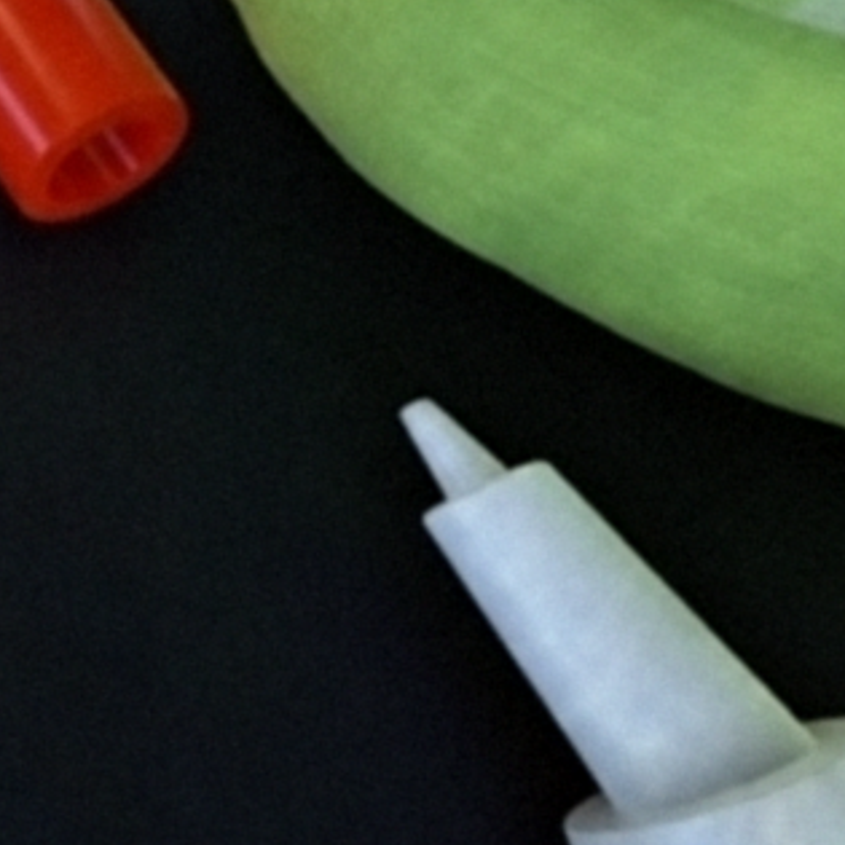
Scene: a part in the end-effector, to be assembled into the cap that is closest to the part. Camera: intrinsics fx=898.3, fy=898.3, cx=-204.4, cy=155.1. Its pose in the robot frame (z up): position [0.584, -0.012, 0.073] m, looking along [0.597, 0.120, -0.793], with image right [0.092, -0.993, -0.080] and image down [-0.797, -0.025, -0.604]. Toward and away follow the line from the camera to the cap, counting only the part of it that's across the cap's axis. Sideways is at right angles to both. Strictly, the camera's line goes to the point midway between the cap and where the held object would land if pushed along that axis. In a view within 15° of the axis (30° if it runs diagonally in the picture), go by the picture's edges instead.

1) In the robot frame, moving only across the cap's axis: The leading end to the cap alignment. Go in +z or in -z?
-z
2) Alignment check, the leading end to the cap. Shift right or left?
left
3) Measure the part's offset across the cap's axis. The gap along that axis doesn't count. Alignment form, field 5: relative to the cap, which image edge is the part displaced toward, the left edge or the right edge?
Right edge
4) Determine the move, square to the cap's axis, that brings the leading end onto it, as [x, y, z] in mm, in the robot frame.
[-3.1, 6.7, -1.4]
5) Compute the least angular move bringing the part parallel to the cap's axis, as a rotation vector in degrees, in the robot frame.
[0, 0, 1]
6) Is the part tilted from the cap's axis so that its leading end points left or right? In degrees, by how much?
right, 1 degree
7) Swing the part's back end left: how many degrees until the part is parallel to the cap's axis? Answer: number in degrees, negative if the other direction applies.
-1
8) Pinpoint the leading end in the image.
(412, 404)
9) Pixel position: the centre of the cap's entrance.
(104, 163)
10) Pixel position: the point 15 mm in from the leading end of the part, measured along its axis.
(598, 634)
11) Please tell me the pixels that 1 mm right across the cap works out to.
12.0
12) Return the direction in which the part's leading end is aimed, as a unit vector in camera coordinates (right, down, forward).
[-0.32, -0.73, 0.60]
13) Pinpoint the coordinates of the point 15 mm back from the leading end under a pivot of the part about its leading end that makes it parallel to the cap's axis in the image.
(601, 633)
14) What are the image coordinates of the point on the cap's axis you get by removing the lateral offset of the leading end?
(313, 450)
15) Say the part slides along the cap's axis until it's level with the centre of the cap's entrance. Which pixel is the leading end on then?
(182, 127)
